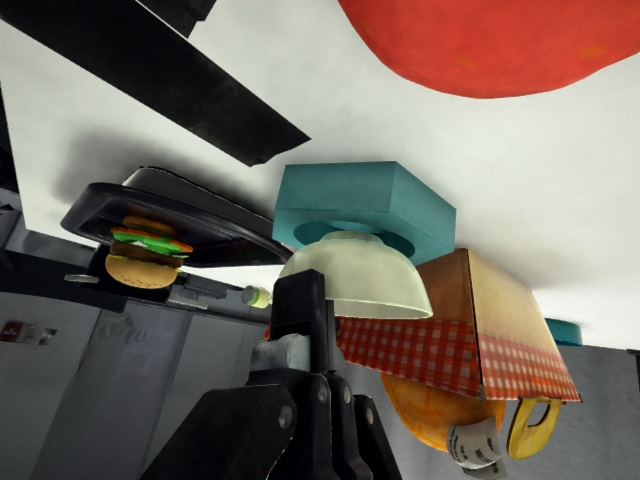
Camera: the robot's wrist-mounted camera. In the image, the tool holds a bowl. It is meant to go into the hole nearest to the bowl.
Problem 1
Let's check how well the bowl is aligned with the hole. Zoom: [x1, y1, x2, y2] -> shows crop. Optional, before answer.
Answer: [230, 70, 490, 330]
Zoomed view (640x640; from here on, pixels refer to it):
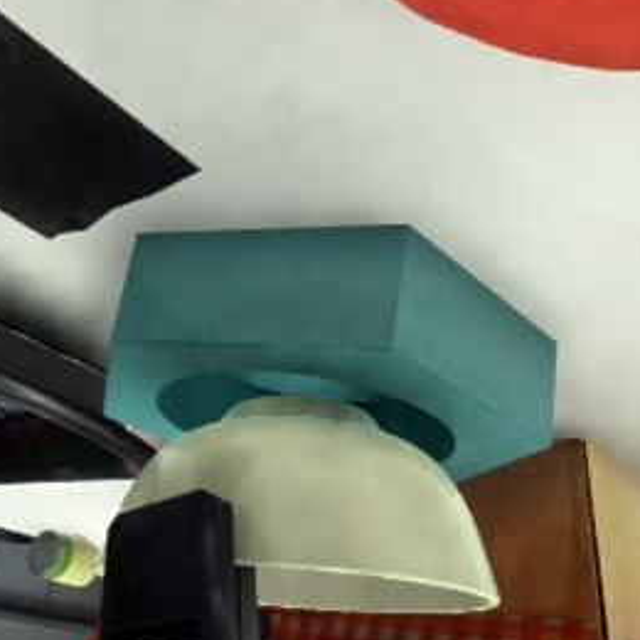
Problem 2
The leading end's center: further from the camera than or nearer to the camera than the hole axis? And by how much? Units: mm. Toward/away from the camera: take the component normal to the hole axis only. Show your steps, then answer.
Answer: Leading end at [299, 420], hole at [301, 430]
Gap along the axis ≈ 4.4 mm
Pushed straight in, it lands at [302, 402]
Its miss has a component of 28.1 px nearer to the camera
Scale that way ≈ 1.32 px/mm
Offset = 28.1 / 1.32 = 21.3 mm
So: 21.3 mm nearer
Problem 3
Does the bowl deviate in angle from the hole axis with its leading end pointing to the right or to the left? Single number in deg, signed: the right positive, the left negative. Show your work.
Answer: Leading end at [299, 420]
30 mm back along its center line: [292, 555]
If it were straight, that would be at [278, 553]
The difference has a component of 13.9 px to the right
At about 4.76 px/mm, that's 13.9 / 4.76 = 2.9 mm
Its rear end leans asin(2.9 / 30) = 6° that way, so its leading end points to the left
So: -6
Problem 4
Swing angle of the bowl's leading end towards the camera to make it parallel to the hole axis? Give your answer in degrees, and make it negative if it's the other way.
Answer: 0
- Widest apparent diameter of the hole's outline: 304 px
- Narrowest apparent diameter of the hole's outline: 92 px
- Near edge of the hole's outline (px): [310, 376]
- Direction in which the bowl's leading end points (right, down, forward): [0.09, -0.95, 0.31]
